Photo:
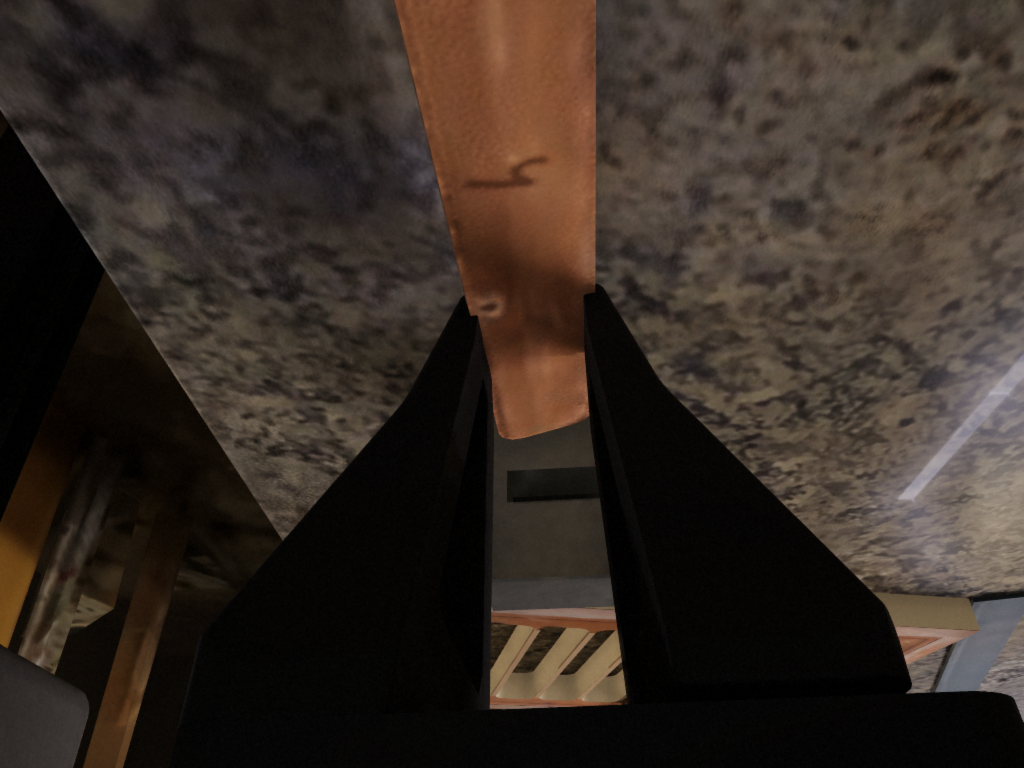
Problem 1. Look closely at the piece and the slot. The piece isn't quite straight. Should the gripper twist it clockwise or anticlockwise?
clockwise

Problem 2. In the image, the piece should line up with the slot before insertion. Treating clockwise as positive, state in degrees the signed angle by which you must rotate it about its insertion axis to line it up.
+13.9°

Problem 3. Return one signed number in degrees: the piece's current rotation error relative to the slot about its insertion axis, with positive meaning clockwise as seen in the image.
-13.9

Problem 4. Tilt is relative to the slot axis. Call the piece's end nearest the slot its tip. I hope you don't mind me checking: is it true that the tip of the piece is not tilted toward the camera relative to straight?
Yes

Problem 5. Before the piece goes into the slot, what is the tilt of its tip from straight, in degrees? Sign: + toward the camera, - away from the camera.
-4.7°

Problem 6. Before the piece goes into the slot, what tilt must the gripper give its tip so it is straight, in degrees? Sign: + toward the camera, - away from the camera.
+4.7°

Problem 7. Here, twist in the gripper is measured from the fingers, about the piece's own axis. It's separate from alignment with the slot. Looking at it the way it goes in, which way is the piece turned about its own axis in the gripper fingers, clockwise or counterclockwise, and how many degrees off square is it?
13.1° counterclockwise

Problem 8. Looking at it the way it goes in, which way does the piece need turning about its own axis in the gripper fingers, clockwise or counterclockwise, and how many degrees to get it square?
13.1° clockwise
